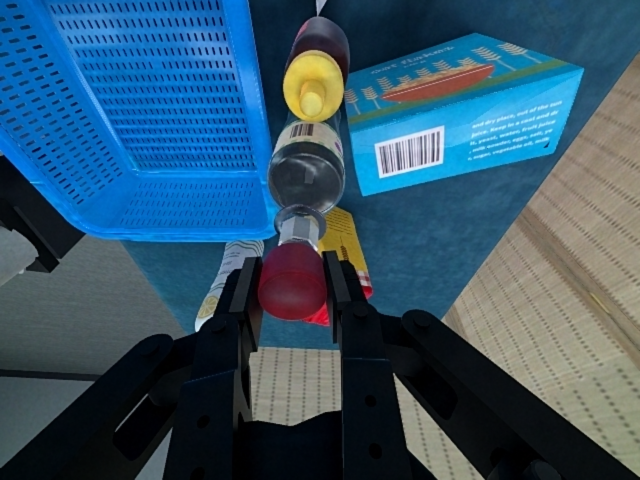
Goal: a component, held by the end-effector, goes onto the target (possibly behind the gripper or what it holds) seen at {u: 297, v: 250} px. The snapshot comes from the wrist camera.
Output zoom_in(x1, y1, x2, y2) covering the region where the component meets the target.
zoom_in(200, 190, 390, 380)
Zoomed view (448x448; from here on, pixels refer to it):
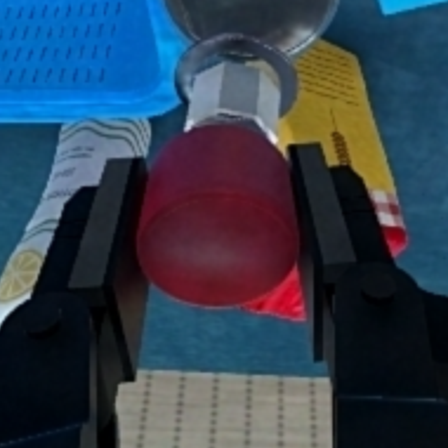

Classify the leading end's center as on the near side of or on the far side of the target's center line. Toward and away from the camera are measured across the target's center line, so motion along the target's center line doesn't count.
Near side

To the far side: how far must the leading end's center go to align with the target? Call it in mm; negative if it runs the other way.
+11.8

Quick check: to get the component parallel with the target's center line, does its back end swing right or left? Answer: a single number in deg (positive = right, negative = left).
-4

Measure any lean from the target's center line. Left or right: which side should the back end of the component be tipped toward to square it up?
Left

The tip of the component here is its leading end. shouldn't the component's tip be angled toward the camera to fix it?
yes
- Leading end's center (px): [220, 184]
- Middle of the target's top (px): [229, 143]
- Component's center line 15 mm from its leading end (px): [219, 233]
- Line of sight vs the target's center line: 47°
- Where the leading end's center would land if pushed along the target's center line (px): [230, 109]
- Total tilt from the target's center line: 15°
